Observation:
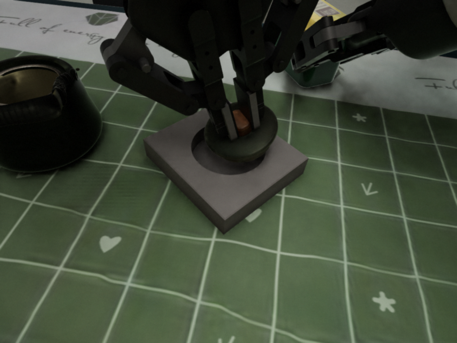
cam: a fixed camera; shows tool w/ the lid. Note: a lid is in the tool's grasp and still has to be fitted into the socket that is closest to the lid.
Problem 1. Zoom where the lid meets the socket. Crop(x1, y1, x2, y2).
crop(160, 0, 360, 200)
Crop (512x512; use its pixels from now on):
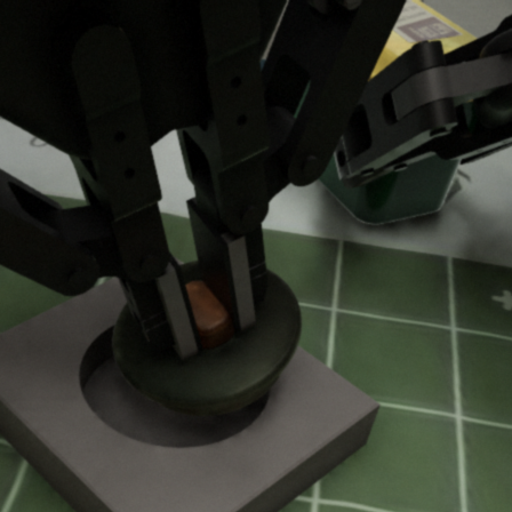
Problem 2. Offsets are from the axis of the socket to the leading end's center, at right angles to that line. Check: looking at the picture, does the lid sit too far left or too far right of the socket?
Too far right
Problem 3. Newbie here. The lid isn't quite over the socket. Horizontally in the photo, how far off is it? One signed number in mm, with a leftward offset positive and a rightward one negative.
-11.0 mm
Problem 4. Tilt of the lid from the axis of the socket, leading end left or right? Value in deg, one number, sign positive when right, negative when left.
14
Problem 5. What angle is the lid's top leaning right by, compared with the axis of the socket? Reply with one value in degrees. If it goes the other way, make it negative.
-14
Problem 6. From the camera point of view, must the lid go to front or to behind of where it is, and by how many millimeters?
To front, 3.0 mm
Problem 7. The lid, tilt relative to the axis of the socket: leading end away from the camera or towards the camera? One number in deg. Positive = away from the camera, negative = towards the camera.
8
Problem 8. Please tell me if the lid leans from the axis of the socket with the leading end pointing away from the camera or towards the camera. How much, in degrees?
8° away
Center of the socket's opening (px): (175, 374)
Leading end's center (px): (211, 354)
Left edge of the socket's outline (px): (80, 365)
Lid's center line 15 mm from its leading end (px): (203, 323)
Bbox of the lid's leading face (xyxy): [137, 298, 288, 416]
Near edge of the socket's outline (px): (166, 447)
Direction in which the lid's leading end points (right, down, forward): [0.20, 0.55, 0.81]
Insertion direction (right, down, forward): [-0.05, 0.65, 0.76]
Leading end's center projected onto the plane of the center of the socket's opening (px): (209, 371)
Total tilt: 16°
